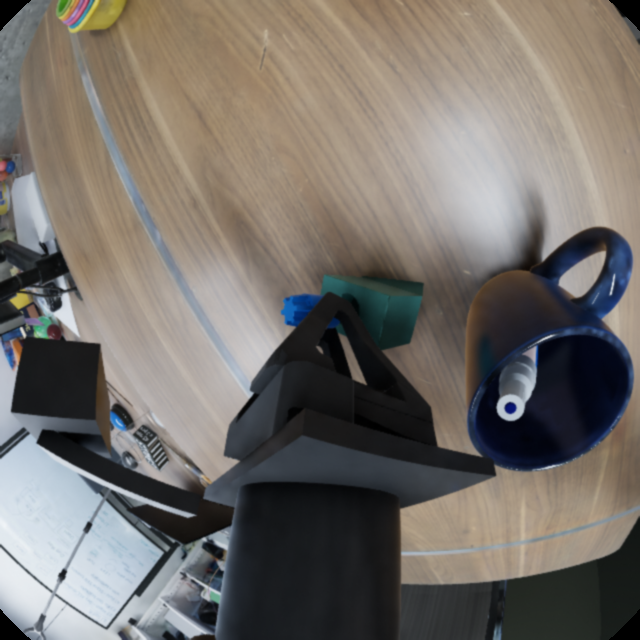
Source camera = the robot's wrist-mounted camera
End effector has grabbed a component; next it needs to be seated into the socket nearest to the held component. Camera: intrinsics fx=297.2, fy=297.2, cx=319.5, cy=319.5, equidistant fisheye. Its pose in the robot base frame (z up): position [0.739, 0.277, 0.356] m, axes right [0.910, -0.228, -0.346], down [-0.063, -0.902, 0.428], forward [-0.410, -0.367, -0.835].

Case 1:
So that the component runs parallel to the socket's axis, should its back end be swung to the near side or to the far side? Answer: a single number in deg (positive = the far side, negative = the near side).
-5
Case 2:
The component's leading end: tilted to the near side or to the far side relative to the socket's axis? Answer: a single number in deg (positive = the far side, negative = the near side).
-5
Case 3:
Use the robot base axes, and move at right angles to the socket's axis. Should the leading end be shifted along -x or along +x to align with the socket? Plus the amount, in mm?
-x, 0.3 mm
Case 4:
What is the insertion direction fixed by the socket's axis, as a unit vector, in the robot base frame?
[0.38, -0.36, -0.85]
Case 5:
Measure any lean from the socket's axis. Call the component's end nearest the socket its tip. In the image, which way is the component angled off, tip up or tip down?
Tip down
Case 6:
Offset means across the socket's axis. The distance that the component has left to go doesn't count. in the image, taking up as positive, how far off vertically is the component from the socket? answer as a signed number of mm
-1.0 mm
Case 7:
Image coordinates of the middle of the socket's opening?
(346, 309)
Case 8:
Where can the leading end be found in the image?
(332, 312)
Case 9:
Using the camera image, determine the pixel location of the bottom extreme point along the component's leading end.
(332, 328)
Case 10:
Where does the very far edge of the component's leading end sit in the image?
(322, 312)
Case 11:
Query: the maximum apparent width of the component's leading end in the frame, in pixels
32 px
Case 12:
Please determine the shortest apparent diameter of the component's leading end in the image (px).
21 px
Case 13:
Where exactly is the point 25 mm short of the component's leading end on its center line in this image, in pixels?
(294, 310)
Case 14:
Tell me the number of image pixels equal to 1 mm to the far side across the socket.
1.3
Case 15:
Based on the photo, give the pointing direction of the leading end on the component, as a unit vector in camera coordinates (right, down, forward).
[0.79, 0.02, 0.61]
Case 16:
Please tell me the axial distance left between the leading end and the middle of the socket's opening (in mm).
12.2 mm
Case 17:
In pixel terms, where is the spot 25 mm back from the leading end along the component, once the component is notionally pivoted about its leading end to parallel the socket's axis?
(297, 314)
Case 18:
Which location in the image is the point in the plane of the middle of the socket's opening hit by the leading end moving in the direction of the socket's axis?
(346, 311)
